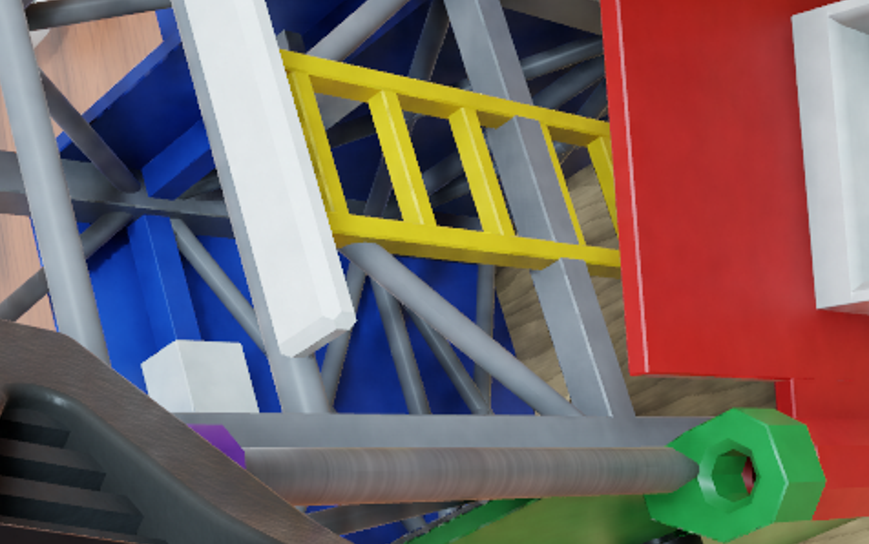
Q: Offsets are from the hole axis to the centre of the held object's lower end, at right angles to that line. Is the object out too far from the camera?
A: Yes
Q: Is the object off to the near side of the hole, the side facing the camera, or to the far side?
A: far
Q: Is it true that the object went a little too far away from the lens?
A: Yes
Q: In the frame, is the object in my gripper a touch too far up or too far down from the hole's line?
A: up
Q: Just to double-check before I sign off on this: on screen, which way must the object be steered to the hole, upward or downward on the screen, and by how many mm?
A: Downward, 1 mm
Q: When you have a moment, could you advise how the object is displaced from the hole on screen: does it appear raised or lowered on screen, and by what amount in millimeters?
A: Raised, 1 mm
